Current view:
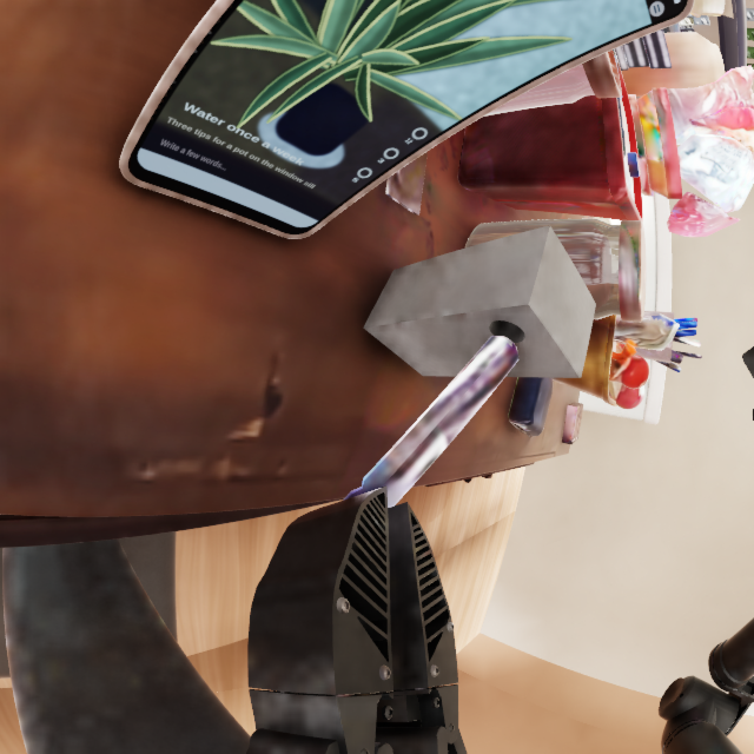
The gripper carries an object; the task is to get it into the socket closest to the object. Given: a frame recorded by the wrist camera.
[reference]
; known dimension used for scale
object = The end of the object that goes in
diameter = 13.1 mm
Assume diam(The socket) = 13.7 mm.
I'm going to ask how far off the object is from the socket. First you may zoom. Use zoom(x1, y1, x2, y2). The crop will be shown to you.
zoom(420, 310, 610, 500)
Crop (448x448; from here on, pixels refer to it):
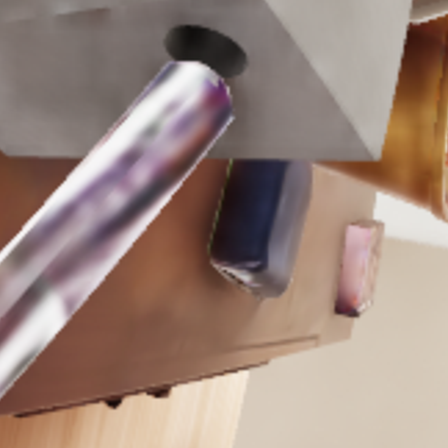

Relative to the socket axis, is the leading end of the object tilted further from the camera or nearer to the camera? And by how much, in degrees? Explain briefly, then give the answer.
If it were straight, the object would be seen about 61° from end-on
It's seen about 68° from end-on
Its back end leans 68 - 61 = 7° further from the camera, so its leading end points nearer to the camera
Final answer: Nearer, 7 degrees

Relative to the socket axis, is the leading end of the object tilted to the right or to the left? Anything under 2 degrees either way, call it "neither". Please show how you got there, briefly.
Leading end at [208, 80]
30 mm back along its center line: [83, 230]
If it were straight, that would be at [145, 260]
The difference has a component of 69.6 px to the left
At about 7.01 px/mm, that's 69.6 / 7.01 = 9.9 mm
Its back end leans asin(9.9 / 30) = 19° that way, so its leading end points to the right
Final answer: Right
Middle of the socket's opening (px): [205, 52]
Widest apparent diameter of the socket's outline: 89 px
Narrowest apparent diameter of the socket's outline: 45 px
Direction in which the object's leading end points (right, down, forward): [0.67, -0.73, 0.10]
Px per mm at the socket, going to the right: 6.5
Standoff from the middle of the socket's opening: 4.3 mm
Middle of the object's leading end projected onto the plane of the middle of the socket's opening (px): [216, 56]
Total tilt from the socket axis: 20 degrees
